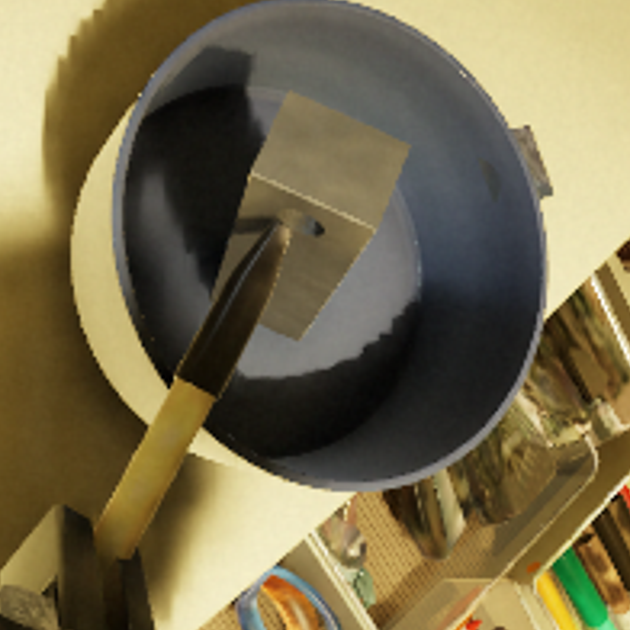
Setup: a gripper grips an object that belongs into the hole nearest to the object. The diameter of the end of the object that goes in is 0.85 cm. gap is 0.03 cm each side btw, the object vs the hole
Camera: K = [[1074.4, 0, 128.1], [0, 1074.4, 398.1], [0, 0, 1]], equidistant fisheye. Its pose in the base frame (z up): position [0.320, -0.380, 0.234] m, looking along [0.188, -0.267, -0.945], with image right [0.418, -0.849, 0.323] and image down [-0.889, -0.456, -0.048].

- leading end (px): (281, 226)

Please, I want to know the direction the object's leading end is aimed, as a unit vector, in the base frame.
[0.99, -0.02, 0.13]
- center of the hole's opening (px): (301, 222)

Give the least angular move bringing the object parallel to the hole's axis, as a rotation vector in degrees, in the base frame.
[0, 7, 1]
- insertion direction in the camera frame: [0.42, -0.89, 0.19]
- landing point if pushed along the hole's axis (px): (284, 219)

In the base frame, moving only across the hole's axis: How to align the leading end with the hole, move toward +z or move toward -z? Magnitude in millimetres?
3 mm +z

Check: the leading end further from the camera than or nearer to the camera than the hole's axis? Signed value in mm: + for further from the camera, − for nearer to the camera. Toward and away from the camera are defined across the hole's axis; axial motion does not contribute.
2

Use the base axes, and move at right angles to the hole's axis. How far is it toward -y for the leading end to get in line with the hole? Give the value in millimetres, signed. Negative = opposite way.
2
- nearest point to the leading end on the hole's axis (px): (298, 229)
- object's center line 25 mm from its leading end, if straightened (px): (228, 345)
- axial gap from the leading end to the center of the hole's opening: 2 mm
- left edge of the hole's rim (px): (278, 212)

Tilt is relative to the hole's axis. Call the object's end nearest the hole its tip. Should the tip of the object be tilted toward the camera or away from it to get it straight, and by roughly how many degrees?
Away from the camera, 7°

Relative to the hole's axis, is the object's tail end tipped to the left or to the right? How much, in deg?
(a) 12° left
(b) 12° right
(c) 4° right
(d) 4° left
d

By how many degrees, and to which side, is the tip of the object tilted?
4° to the right
